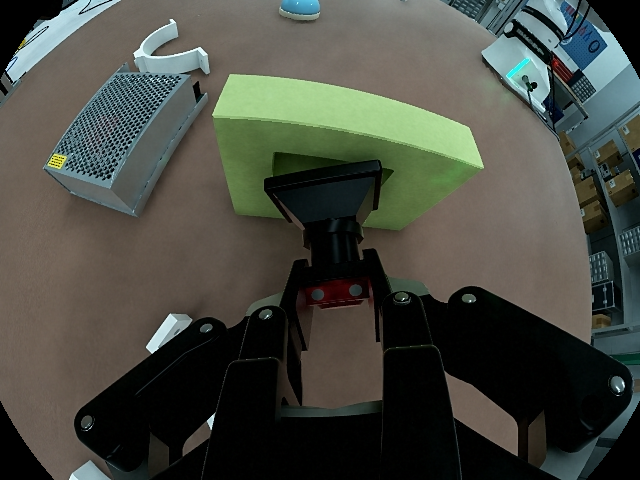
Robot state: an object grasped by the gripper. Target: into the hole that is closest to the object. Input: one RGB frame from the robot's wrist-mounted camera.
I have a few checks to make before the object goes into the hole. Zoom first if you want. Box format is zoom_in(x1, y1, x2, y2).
zoom_in(230, 130, 480, 380)
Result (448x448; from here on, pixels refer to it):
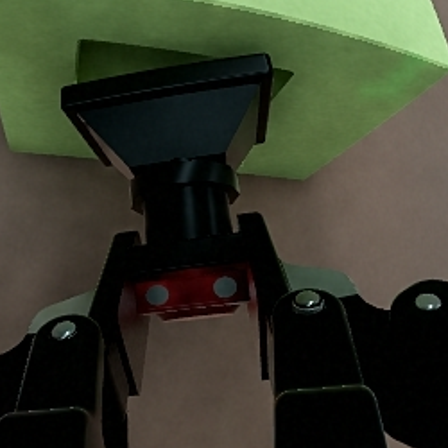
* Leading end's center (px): (173, 105)
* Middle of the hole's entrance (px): (172, 98)
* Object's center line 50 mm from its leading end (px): (194, 288)
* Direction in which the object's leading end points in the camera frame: [-0.10, -0.94, 0.32]
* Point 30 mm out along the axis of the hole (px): (170, 198)
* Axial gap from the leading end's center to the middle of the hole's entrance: 4.1 mm
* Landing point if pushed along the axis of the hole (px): (173, 93)
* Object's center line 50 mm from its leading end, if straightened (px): (170, 289)
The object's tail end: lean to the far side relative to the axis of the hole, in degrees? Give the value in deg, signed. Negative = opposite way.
0
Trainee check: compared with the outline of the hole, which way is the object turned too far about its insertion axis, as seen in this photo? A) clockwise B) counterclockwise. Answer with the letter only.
B
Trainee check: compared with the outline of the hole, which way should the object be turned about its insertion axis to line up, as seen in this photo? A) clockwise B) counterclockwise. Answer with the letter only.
A
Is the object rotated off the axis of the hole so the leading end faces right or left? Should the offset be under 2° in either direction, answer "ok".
Left
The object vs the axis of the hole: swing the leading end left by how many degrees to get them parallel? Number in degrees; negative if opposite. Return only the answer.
-7
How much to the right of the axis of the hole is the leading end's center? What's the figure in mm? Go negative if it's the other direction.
0.3
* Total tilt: 7°
